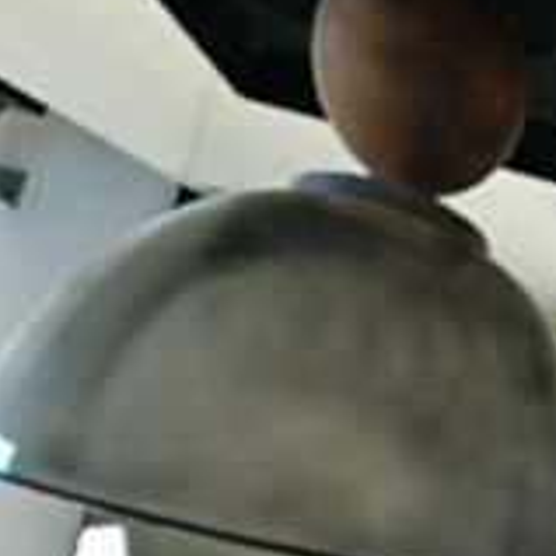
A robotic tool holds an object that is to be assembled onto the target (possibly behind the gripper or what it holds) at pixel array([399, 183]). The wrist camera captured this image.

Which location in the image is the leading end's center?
(390, 228)
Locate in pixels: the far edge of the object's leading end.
(380, 260)
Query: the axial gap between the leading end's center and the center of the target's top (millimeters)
9.8
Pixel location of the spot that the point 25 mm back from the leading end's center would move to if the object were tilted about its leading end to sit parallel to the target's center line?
(358, 340)
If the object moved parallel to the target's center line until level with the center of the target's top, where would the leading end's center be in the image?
(402, 184)
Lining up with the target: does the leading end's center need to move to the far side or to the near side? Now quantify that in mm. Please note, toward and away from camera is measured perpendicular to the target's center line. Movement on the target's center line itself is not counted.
Hard to tell from this view: somewhere between 7.0 mm to the near side and 4.0 mm to the far side. A closer look or another angle would help.
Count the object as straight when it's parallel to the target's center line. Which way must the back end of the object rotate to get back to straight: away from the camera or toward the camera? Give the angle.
Away from the camera, 8°
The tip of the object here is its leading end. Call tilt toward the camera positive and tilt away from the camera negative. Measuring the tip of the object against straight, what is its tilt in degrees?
-8°
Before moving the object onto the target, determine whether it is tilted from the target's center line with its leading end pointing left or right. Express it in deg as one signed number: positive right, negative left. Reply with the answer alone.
0
